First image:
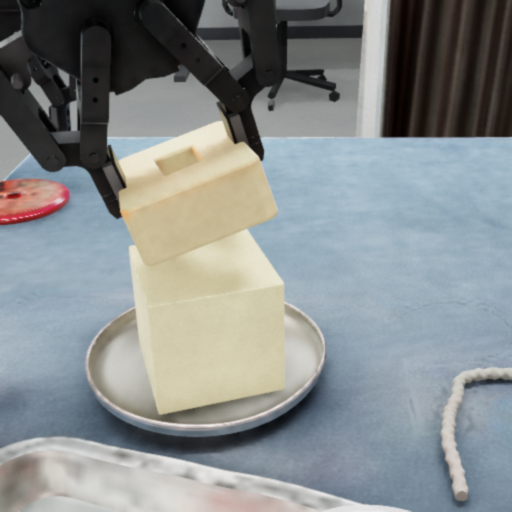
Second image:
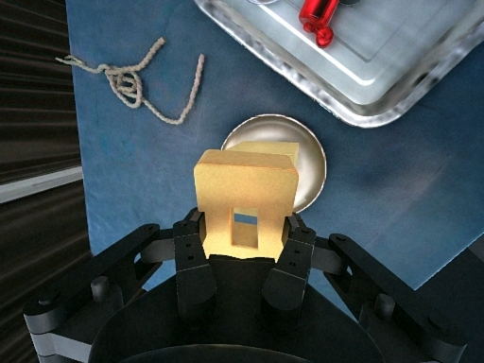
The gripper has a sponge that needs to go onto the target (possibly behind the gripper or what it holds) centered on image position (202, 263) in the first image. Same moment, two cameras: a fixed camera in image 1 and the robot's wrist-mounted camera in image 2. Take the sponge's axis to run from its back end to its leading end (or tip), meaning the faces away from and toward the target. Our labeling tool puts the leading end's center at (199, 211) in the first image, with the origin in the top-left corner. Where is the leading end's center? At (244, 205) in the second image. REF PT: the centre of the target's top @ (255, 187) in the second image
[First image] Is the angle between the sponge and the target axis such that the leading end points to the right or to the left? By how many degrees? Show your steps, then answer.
Leading end at (199, 211)
30 mm back along its center line: (178, 159)
If it were straight, that would be at (196, 157)
The difference has a component of 17.9 px to the left
At about 1.97 px/mm, that's 17.9 / 1.97 = 9.1 mm
Its back end leans asin(9.1 / 30) = 18° that way, so its leading end points to the right
Answer: Right, 18 deg
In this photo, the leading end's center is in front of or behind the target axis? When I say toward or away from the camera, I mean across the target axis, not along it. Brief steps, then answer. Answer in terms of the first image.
The first image: leading end at (199, 211), target at (202, 263)
The second image: leading end at (244, 205), target at (255, 187)
Let g be the gap along the axis, d the offset away from the first image's camera, and s the offset to the right in the first image
s ≈ 0.5 mm
In the first image it looks 27.3 mm out along the axis: 0.89 g + 0.46 d = 27.3
In the second image it looks 19.0 mm out along the axis: 0.46 g + 0.83 d + 0.32 s = 19.0
Solving: g = 26.5 mm, d = 8.0 mm
Answer: Behind
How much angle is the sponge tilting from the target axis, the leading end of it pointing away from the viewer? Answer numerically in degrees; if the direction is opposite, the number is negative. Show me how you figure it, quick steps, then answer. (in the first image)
If it were straight, the sponge would be seen about 67° from end-on
It's seen about 72° from end-on
Its back end leans 72 - 67 = 5° away from the viewer, so its leading end points toward the viewer
Answer: -5
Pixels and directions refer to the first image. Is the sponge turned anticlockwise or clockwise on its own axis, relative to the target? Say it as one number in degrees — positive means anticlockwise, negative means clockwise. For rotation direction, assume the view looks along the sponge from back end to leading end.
-4
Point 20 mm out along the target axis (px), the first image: (200, 229)
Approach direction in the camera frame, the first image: [0.02, 0.89, 0.46]
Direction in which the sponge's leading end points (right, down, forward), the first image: [0.33, 0.86, 0.40]
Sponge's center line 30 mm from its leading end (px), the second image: (243, 229)
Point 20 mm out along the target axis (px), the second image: (249, 195)
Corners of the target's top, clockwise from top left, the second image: (221, 150), (294, 154), (288, 223), (225, 212)
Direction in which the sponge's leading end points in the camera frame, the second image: [0.05, -0.48, 0.88]
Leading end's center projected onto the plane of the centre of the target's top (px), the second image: (253, 193)
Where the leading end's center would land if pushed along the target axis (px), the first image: (202, 256)
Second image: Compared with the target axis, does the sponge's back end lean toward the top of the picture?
No
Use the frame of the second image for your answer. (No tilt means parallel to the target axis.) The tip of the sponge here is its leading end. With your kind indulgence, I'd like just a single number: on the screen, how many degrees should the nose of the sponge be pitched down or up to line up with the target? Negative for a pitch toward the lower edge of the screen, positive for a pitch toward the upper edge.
-7°
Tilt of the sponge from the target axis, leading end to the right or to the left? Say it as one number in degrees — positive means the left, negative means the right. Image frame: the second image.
17
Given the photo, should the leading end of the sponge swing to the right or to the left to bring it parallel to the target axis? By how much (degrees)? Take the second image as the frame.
Right, 17 deg
